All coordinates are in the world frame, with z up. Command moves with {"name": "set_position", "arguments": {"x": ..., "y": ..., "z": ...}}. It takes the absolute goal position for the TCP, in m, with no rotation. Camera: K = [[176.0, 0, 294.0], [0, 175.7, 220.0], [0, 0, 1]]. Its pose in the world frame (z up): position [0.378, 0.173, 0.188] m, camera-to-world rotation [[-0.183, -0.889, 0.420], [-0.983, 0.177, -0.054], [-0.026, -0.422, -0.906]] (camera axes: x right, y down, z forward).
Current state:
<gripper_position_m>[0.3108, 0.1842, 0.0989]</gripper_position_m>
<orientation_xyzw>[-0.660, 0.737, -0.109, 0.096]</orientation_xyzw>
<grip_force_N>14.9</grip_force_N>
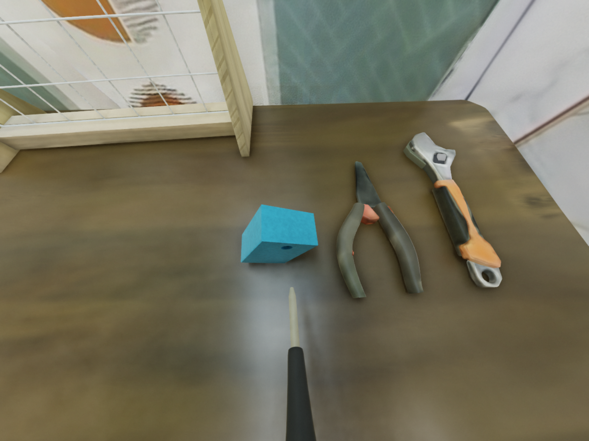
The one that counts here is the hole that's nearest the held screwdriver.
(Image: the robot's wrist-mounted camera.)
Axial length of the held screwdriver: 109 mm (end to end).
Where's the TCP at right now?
[0.3108, 0.1842, 0.0989]
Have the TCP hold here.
{"name": "set_position", "arguments": {"x": 0.3108, "y": 0.1842, "z": 0.0989}}
